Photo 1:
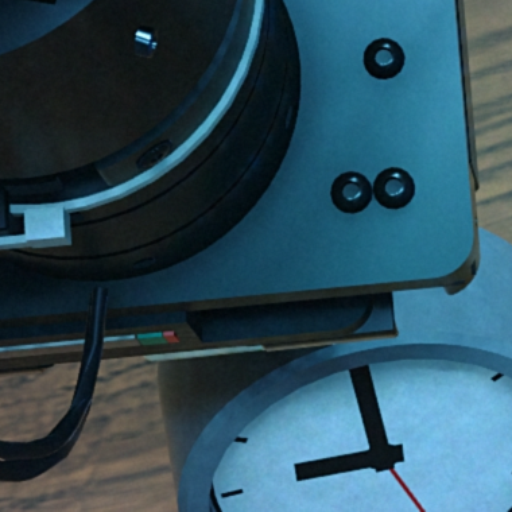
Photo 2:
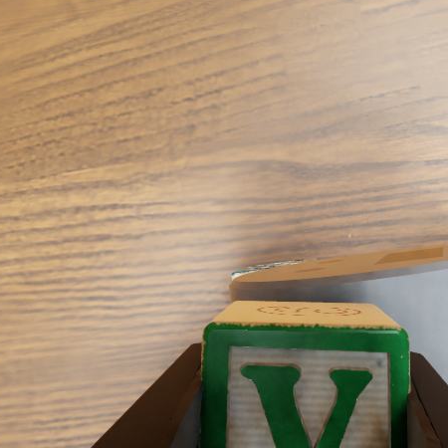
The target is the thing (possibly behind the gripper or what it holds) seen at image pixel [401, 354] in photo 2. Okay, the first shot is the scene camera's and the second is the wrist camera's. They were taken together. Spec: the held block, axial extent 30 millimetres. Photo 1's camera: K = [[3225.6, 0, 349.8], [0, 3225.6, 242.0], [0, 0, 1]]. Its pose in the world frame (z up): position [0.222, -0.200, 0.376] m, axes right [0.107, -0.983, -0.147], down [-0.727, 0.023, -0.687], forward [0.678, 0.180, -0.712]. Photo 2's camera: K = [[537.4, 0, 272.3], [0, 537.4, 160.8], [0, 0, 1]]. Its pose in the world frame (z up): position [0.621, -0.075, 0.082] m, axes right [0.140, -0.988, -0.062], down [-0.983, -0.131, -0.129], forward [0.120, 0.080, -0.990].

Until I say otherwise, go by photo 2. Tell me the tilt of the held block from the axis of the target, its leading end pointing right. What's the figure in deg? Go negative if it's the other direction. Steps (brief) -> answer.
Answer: Leading end at x=303, y=380
30 mm back along its center line: x=304, y=435
If it were straight, that would be at x=301, y=440
The difference has a component of 2.6 px right
At about 7.33 px/mm, that's 2.6 / 7.33 = 0.4 mm
Its back end leans asin(0.4 / 30) = 1° that way, so its leading end points left
Final answer: -1
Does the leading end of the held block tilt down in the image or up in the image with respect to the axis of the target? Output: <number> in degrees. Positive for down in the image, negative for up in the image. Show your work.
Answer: Leading end at x=303, y=380
30 mm back along its center line: x=304, y=435
If it were straight, that would be at x=301, y=440
The difference has a component of 5.3 px up in the image
At about 7.74 px/mm, that's 5.3 / 7.74 = 0.7 mm
Its back end leans asin(0.7 / 30) = 1° that way, so its leading end points down in the image
Final answer: 1
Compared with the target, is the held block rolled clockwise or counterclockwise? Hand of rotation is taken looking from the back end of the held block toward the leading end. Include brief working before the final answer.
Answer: Across its leading end, its midline runs from x=226, y=378 to x=380, y=382
Matched to the target, that would run from x=227, y=390 to x=379, y=370
So it's rolled about 9° clockwise
Final answer: clockwise
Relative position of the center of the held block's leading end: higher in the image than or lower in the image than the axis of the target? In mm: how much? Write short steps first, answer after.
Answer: Leading end at x=303, y=380, target at x=401, y=354
Gap along the axis ≈ 3.7 mm
Pushed straight on, it lands at x=303, y=375
Its miss has a component of 22.2 px down in the image
Scale that way ≈ 5.25 px/mm
Offset = 22.2 / 5.25 = 4.2 mm
Final answer: 4.2 mm lower
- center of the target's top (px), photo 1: x=342, y=277
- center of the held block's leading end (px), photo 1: x=229, y=294
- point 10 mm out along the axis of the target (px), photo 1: x=333, y=238
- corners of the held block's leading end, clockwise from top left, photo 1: x=148, y=244, x=312, y=226, x=313, y=347, x=143, y=365
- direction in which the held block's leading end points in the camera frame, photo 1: [0.14, 0.70, 0.70]
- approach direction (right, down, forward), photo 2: [0.06, 0.13, 0.99]
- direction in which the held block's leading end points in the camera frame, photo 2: [0.05, 0.15, 0.99]
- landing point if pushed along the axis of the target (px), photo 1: x=232, y=309
